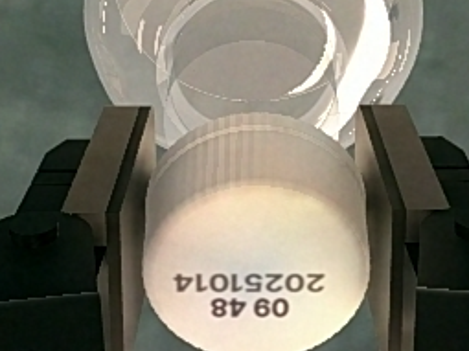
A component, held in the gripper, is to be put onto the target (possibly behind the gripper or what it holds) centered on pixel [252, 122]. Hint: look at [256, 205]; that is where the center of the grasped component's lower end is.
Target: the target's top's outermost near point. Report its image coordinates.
[253, 39]
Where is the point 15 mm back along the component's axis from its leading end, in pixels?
[256, 279]
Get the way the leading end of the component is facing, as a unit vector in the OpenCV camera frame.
[-0.03, -0.42, 0.91]
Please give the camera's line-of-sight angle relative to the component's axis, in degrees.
37 deg
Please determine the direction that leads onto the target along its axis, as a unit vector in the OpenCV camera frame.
[-0.02, -0.31, 0.95]
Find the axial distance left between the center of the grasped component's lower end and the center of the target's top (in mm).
6 mm
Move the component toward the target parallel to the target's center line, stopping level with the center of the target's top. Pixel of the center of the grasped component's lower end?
[256, 183]
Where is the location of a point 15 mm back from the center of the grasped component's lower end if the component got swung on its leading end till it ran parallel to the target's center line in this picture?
[255, 268]
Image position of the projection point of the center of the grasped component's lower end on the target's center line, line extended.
[251, 141]
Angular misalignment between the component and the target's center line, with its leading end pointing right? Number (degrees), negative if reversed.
0
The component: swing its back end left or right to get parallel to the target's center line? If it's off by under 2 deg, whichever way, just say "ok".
ok
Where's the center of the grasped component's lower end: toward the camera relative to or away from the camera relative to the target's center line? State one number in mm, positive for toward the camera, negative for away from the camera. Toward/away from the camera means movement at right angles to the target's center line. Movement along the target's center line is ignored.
-10
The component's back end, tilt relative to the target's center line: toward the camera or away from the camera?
Away
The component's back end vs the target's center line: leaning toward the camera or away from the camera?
Away
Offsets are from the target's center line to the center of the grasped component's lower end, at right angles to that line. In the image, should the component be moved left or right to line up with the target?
Left
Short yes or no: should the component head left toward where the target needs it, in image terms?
Yes
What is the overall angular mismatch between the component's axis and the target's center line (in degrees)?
6 deg
